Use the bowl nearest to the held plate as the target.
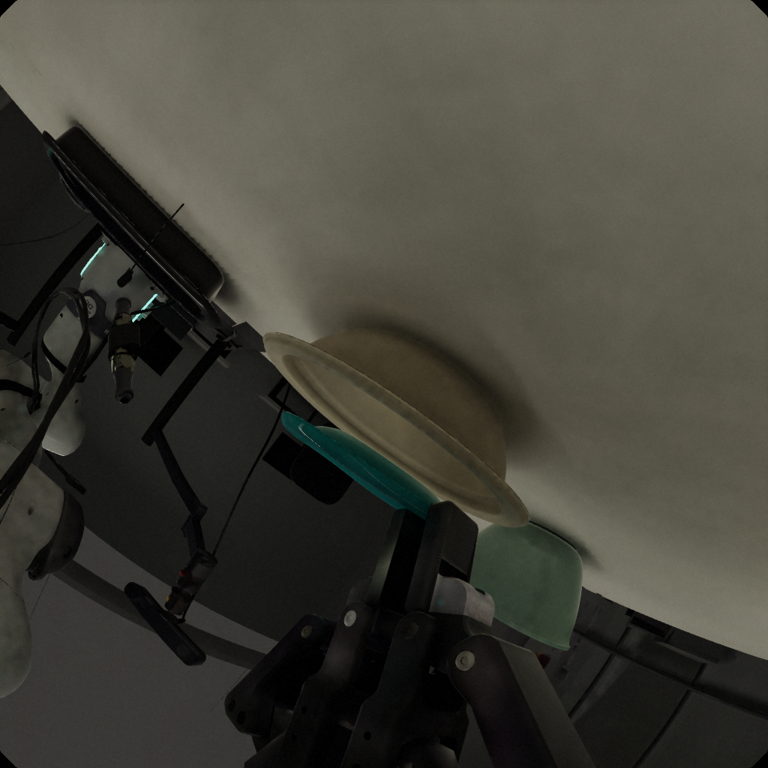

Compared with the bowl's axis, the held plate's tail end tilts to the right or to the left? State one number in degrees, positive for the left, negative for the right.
-0.1
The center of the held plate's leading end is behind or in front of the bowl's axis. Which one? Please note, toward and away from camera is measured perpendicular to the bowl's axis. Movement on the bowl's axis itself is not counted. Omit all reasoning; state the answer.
In front
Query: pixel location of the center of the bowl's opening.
[382, 442]
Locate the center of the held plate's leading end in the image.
[387, 466]
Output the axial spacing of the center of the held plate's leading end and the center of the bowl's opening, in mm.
10.3 mm
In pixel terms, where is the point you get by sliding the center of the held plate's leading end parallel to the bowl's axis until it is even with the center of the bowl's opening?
[400, 447]
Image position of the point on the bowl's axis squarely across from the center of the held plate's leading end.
[370, 459]
